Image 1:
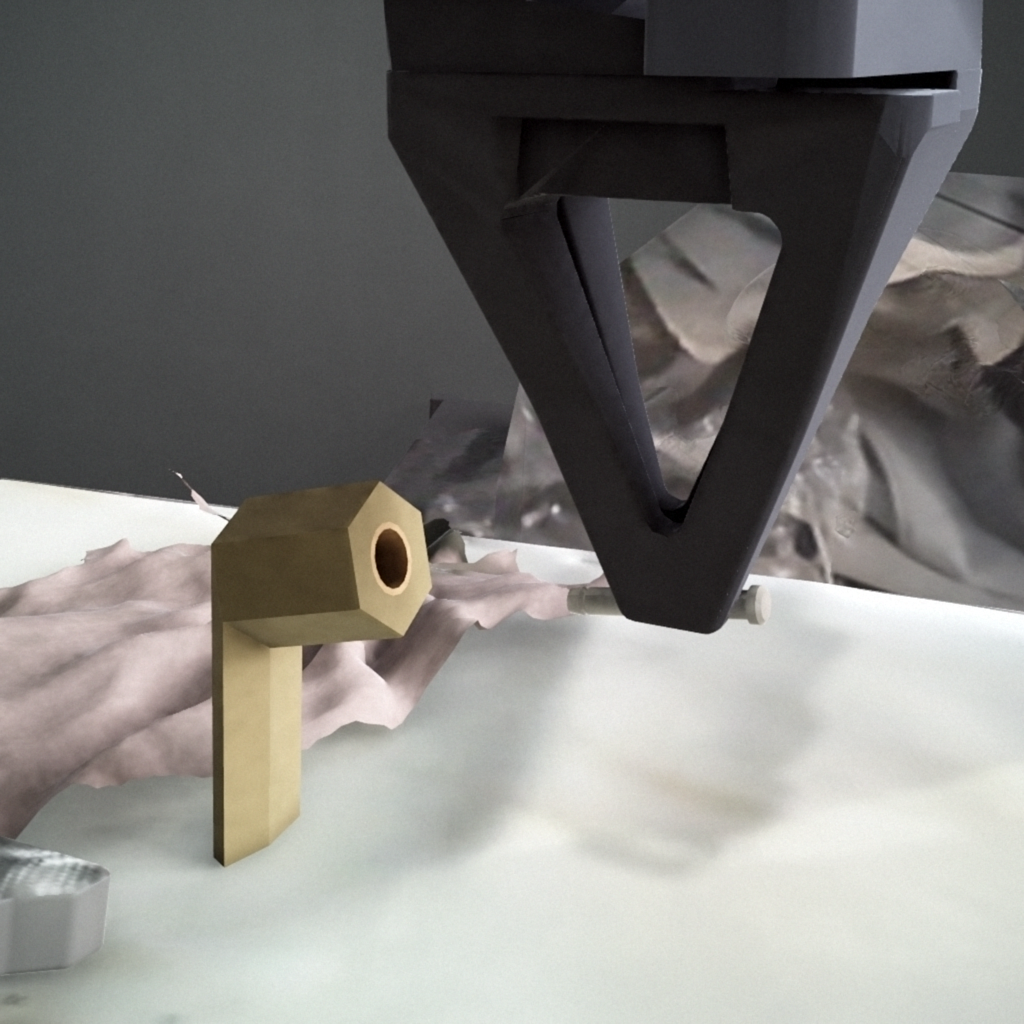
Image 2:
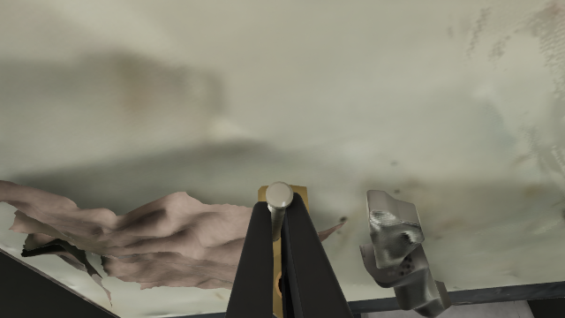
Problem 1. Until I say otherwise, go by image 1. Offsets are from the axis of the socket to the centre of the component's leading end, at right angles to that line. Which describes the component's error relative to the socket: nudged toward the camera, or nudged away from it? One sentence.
It's nudged away from the camera.
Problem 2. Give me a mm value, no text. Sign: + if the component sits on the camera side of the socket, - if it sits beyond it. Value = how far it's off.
-9.2
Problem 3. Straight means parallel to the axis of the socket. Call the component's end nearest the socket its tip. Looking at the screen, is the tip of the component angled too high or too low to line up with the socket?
Too high
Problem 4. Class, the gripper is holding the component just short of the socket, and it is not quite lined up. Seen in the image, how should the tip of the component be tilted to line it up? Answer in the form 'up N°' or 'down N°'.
down 6°
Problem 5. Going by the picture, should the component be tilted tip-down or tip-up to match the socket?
tip-down
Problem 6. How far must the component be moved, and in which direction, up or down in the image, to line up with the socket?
8.7 mm up
